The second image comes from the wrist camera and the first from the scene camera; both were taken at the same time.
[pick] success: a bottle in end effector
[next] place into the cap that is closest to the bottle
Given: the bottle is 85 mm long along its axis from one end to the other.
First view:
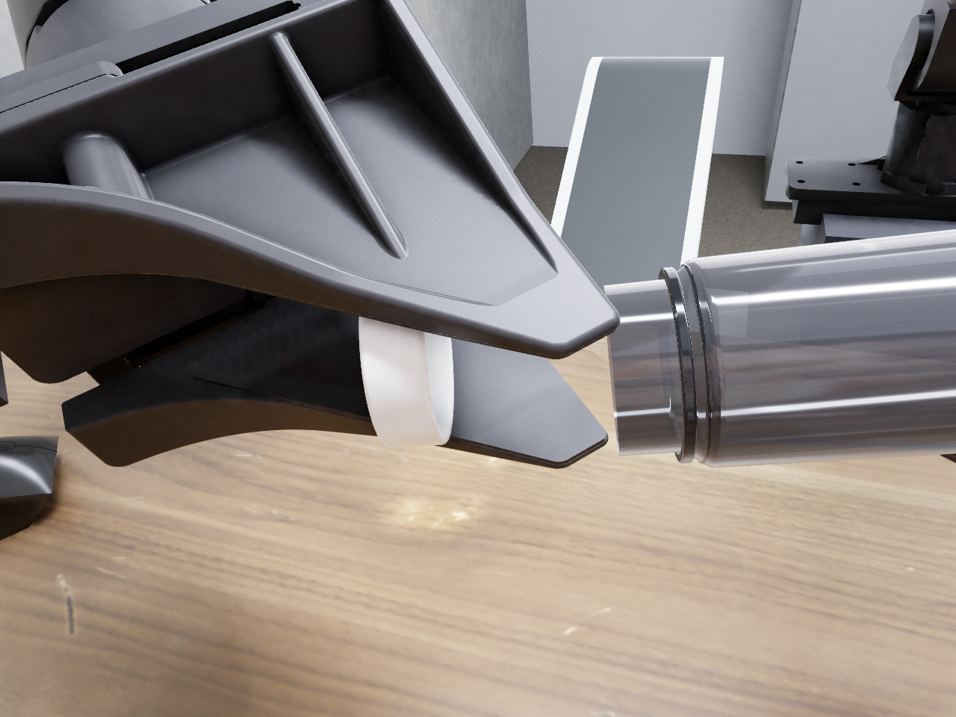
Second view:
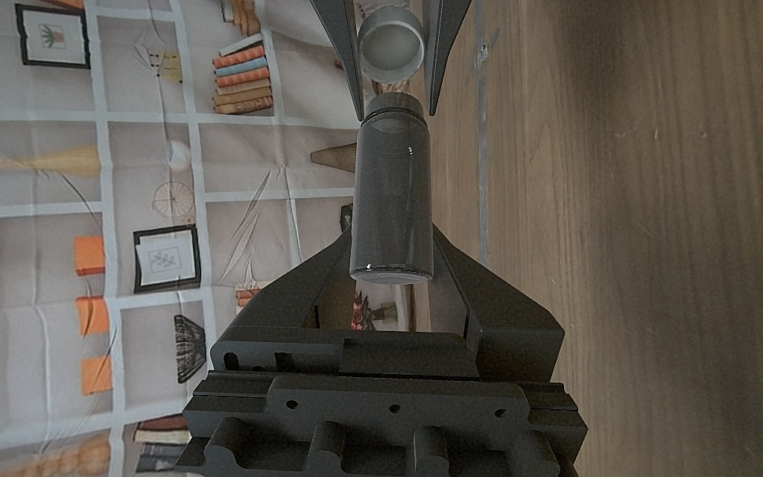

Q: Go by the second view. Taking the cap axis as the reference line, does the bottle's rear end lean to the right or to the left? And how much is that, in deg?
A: Left, 4°
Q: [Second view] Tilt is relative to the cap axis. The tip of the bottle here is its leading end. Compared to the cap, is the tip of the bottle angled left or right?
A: Right.
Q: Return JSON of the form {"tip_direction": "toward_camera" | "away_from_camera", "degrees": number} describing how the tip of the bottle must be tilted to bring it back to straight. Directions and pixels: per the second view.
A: {"tip_direction": "away_from_camera", "degrees": 2}
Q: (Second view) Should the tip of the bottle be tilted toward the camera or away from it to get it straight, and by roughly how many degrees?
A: Away from the camera, 2°
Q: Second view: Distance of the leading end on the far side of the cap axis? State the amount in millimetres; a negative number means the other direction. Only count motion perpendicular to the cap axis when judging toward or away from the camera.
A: 7.8
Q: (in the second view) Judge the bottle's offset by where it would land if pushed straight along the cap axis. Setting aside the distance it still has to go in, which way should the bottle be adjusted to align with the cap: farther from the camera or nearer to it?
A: Nearer
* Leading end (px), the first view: [611, 370]
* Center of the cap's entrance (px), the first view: [440, 349]
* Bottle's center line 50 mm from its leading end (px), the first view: [918, 344]
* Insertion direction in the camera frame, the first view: [-0.99, 0.08, 0.09]
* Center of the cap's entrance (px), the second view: [391, 56]
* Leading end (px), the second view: [394, 114]
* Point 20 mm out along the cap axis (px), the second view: [393, 85]
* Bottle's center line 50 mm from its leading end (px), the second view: [392, 203]
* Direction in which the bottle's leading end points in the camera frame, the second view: [0.03, -0.96, 0.29]
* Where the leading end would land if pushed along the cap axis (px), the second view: [390, 69]
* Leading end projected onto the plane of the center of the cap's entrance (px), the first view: [438, 383]
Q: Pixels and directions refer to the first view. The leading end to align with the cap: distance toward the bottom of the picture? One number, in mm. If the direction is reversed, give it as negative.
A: -6.2
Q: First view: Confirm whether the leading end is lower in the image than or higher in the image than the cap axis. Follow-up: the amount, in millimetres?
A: Lower, 6.2 mm
